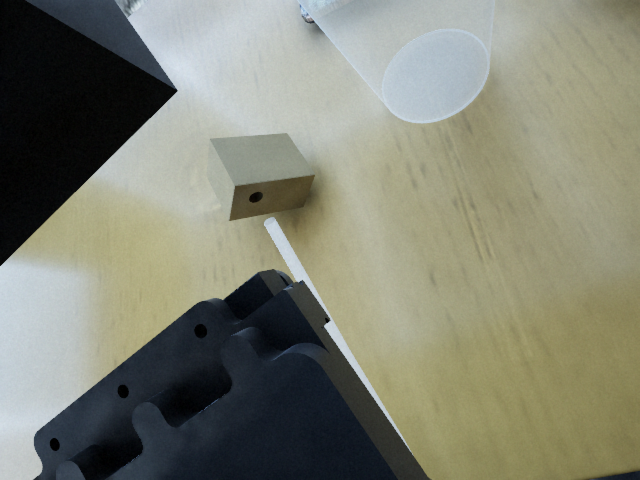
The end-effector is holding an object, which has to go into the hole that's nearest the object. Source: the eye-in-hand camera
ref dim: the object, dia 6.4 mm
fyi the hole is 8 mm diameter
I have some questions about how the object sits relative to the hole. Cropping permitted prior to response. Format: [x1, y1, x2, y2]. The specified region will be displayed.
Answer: [210, 180, 330, 300]
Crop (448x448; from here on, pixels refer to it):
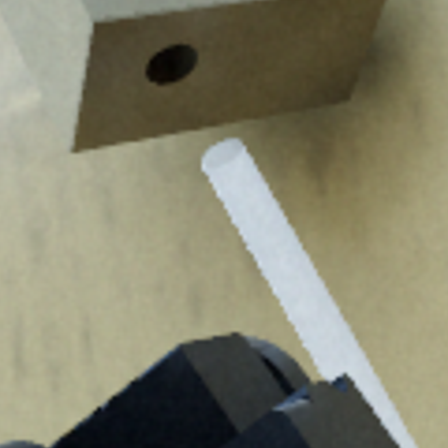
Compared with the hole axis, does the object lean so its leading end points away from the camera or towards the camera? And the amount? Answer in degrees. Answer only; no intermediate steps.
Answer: towards, 4°
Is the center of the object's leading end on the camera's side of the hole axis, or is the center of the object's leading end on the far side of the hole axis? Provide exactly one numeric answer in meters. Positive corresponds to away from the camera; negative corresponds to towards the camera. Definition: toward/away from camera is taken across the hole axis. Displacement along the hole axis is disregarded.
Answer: 0.005
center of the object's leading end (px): (222, 154)
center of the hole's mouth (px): (172, 64)
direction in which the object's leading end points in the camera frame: [-0.49, -0.77, 0.40]
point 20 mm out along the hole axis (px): (228, 166)
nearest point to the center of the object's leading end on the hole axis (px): (211, 135)
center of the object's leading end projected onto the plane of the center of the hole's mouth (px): (183, 84)
